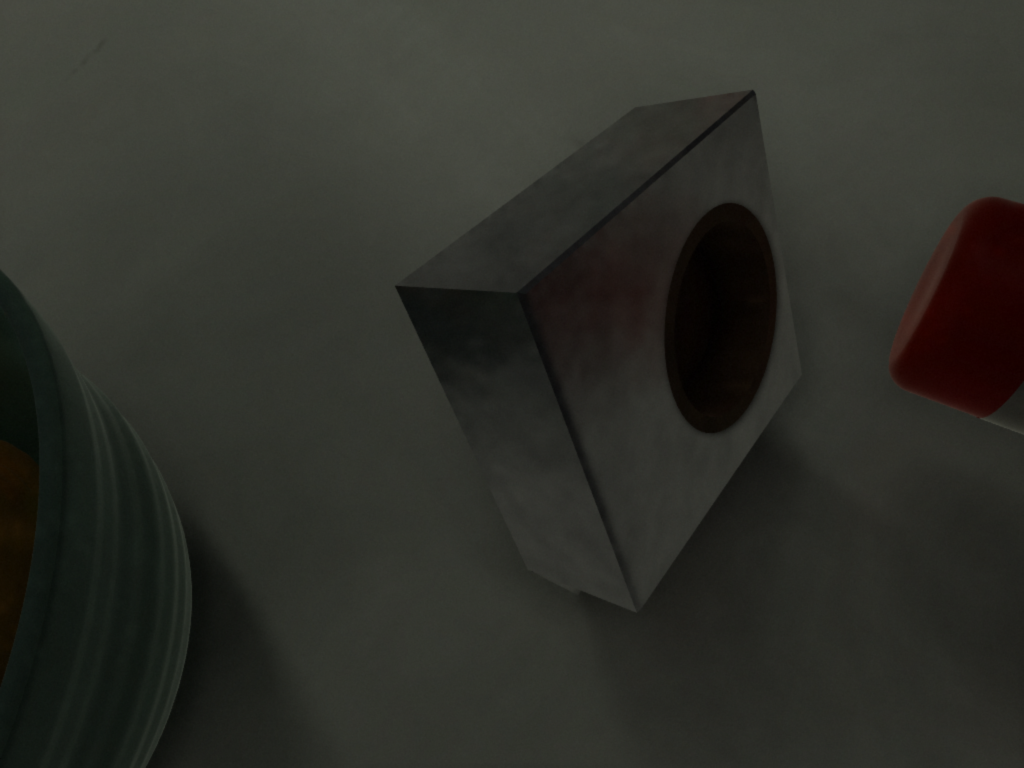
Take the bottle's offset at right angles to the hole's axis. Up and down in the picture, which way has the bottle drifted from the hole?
Up
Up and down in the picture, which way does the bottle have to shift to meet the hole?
Down
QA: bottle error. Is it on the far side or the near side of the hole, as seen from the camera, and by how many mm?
Far side, 12.8 mm
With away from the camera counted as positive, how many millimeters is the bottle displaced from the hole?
12.8 mm
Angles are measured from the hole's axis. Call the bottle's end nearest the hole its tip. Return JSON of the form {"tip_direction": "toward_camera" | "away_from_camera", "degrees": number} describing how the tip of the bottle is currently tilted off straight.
{"tip_direction": "toward_camera", "degrees": 22.0}
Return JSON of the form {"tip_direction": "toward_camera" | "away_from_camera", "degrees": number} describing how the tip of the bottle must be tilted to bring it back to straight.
{"tip_direction": "away_from_camera", "degrees": 22.0}
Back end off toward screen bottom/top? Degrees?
Toward screen bottom, 16.7°
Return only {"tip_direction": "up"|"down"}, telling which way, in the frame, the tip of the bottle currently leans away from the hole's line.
{"tip_direction": "up"}
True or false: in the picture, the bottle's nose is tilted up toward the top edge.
True
